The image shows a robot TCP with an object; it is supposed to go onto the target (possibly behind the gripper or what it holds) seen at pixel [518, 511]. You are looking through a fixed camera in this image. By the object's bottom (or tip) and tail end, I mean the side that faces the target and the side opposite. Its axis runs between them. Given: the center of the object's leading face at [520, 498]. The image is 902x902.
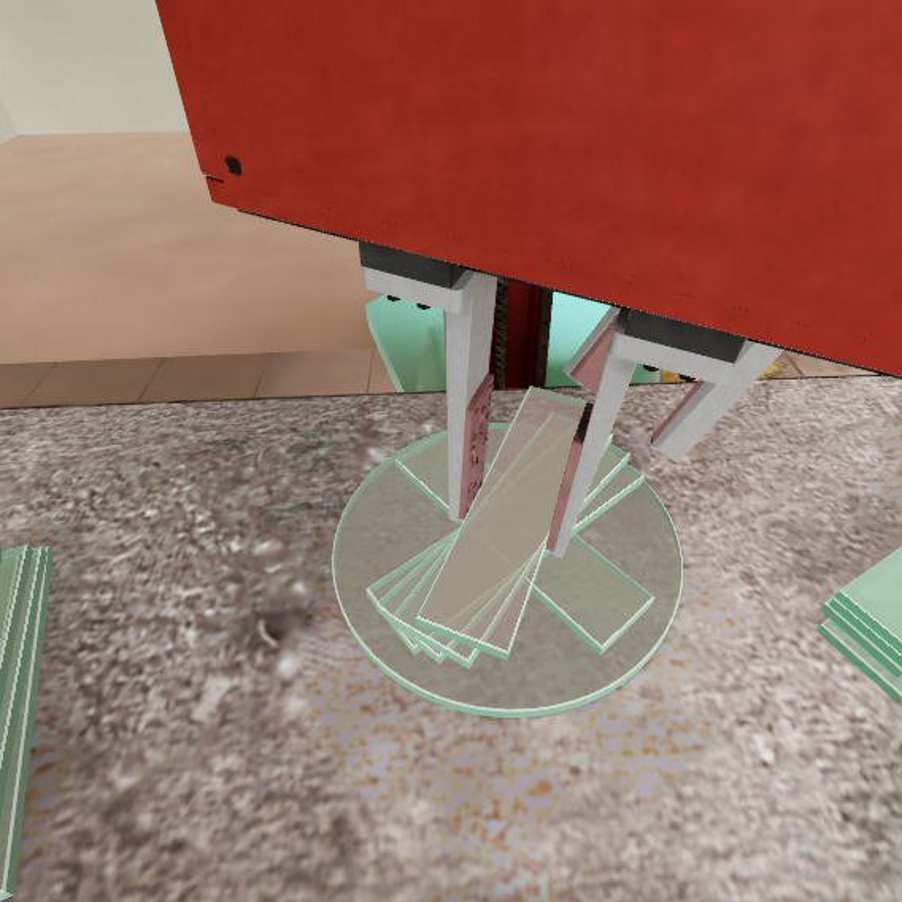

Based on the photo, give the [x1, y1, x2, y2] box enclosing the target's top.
[389, 410, 613, 662]

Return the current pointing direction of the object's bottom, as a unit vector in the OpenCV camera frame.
[-0.07, 0.73, 0.68]

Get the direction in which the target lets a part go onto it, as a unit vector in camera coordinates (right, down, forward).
[0.00, 0.75, 0.66]

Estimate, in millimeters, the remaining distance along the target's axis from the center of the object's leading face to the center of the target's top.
7 mm

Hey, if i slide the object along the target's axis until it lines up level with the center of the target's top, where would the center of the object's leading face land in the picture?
[519, 511]

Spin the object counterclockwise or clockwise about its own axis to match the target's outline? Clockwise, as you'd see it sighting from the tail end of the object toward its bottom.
Clockwise

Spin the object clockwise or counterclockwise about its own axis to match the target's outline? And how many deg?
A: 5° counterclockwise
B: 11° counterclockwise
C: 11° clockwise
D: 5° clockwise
C

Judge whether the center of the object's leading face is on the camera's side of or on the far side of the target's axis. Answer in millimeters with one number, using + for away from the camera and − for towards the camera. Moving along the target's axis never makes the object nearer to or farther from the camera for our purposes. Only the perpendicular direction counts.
0

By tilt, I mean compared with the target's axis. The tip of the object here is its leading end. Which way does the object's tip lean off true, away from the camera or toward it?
Away

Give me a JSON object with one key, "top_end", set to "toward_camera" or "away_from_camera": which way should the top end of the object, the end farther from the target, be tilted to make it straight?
{"top_end": "away_from_camera"}

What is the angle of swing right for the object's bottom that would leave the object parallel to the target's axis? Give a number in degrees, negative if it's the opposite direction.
4

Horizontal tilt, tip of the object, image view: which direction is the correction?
Right

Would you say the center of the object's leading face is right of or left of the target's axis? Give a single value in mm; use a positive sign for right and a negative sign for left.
0

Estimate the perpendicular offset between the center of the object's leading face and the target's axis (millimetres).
1
